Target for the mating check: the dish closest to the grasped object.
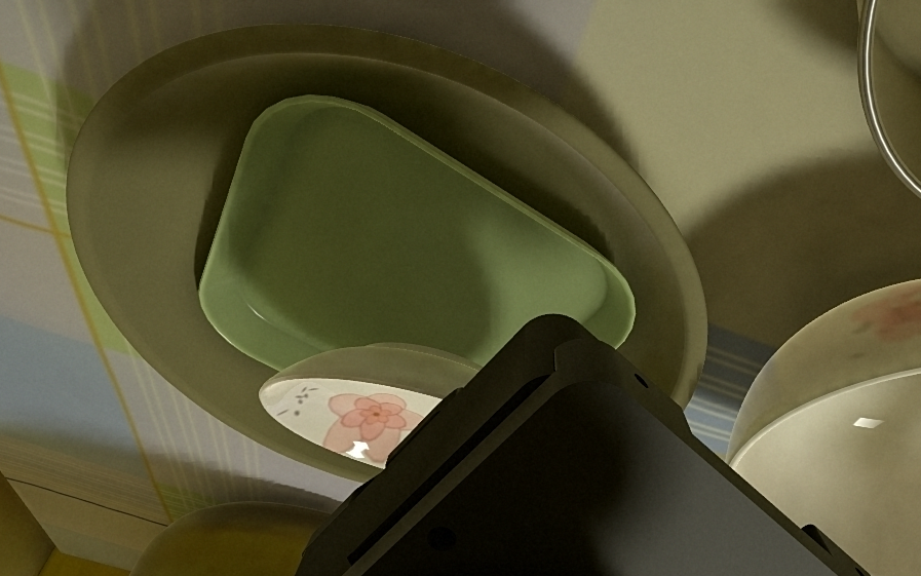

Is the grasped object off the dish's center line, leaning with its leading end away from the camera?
no

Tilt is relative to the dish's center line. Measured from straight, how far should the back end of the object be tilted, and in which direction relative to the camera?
15.8°, toward the camera
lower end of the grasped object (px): [430, 379]
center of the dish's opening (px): [381, 346]
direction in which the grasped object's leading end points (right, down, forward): [0.22, -0.92, 0.32]
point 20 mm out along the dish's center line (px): [365, 392]
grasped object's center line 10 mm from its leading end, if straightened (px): [423, 403]
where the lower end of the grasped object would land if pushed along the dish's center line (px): [437, 355]
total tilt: 16.0°
